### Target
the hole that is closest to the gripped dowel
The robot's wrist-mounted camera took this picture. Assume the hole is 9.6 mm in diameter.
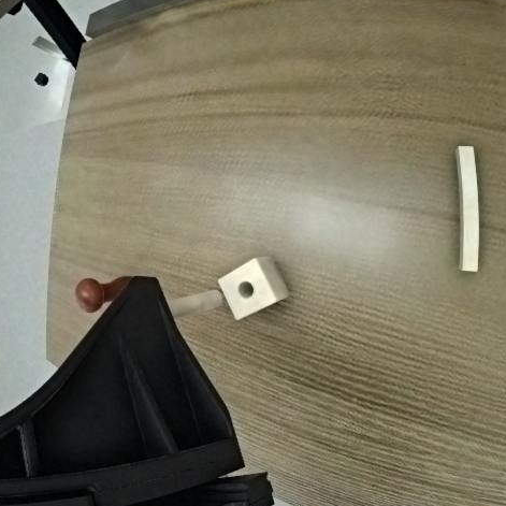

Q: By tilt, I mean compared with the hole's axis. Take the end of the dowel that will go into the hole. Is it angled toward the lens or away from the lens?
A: Toward the lens

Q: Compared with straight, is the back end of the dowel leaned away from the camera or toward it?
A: Away from the camera
